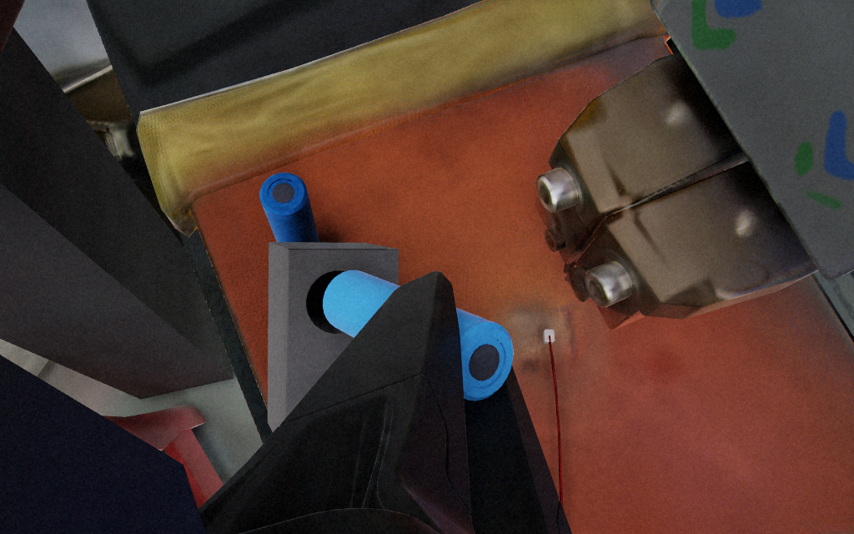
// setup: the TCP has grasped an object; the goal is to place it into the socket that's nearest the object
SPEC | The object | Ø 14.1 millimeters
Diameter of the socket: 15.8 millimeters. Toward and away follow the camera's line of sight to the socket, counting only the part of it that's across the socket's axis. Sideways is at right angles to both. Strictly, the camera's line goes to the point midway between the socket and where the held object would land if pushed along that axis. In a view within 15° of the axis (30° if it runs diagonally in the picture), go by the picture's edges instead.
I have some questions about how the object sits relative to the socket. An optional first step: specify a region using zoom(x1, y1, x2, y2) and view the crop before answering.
zoom(260, 210, 410, 360)
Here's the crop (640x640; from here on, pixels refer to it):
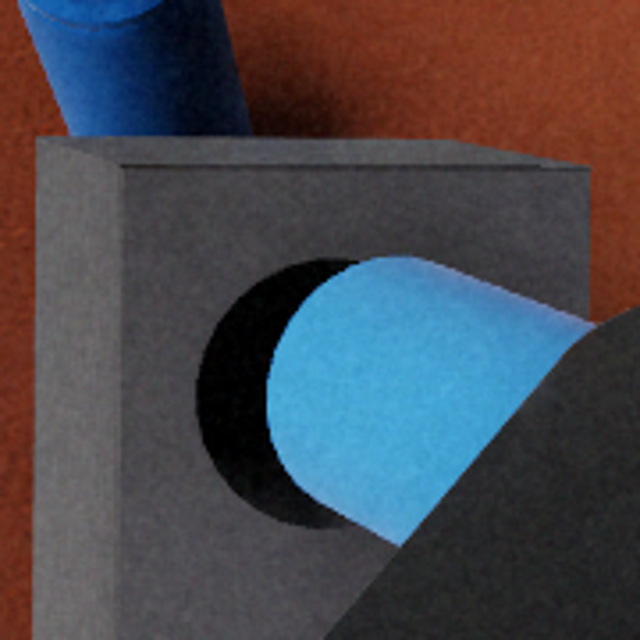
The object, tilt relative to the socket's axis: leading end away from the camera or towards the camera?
towards
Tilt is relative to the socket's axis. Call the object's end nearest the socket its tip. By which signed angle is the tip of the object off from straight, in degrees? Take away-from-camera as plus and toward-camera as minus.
-15°
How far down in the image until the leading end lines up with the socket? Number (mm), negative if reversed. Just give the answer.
1.8
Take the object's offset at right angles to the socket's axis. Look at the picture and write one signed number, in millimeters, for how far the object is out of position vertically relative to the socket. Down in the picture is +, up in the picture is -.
-1.8 mm
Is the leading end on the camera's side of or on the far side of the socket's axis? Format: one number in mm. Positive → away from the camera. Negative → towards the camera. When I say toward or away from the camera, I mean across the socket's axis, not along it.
-1.8
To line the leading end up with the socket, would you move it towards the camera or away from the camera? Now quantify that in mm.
away, 1.8 mm
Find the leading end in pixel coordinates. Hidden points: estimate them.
[378, 382]
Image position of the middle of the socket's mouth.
[331, 394]
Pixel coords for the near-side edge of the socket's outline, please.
[213, 331]
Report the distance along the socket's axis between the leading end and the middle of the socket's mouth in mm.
13.7 mm
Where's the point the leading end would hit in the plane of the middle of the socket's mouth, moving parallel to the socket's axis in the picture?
[319, 352]
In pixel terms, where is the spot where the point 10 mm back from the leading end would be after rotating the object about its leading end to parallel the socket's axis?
[427, 407]
